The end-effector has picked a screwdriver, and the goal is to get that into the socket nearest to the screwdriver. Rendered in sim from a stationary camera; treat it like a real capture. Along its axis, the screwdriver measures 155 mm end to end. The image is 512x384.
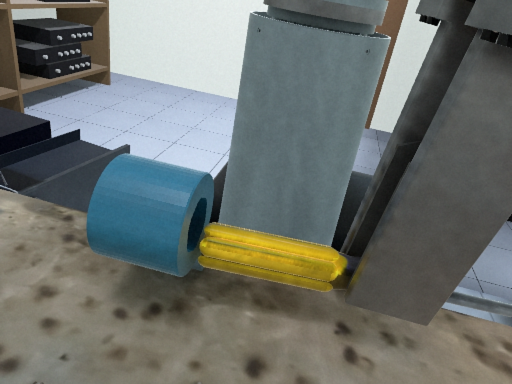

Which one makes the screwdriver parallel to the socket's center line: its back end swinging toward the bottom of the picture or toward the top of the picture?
down
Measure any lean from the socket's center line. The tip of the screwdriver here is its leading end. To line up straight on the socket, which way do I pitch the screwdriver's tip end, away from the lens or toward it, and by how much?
Away from the lens, 6.2°
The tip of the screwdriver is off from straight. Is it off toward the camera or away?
toward
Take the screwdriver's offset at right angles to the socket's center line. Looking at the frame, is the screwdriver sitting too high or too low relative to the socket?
Too low
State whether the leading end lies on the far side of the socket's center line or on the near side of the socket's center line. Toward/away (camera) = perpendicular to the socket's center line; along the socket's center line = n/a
far side
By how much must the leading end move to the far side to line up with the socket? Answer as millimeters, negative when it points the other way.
-8.6
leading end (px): (202, 242)
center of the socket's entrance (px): (197, 224)
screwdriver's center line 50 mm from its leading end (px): (335, 270)
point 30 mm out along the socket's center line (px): (281, 245)
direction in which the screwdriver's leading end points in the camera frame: [-0.98, -0.21, 0.00]
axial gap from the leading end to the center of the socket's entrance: 1.5 mm
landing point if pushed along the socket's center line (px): (198, 241)
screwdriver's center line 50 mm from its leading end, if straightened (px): (336, 277)
